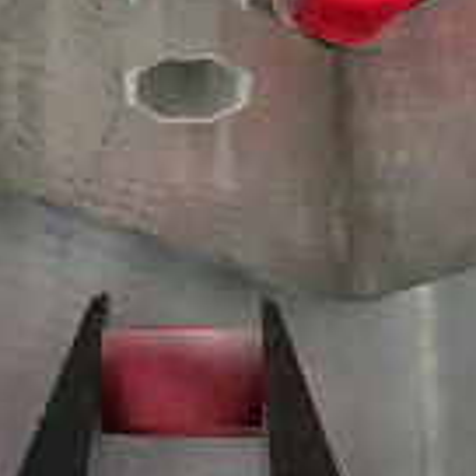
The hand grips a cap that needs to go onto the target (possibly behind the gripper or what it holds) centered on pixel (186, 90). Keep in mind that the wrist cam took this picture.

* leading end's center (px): (183, 333)
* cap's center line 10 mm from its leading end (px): (182, 410)
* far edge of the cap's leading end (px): (183, 340)
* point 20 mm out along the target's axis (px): (184, 225)
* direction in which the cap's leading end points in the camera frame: [0.01, -0.98, 0.18]
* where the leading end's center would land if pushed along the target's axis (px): (186, 129)
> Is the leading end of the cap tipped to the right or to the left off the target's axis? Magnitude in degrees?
0 degrees
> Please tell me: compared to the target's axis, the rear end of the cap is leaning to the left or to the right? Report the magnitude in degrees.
0 degrees
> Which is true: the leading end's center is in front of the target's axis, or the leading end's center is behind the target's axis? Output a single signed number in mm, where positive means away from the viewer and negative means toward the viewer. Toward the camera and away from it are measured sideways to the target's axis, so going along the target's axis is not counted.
9.9
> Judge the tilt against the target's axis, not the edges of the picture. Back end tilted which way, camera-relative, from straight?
Away from the camera.
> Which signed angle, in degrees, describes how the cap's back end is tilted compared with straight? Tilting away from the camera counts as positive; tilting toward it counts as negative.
+12°
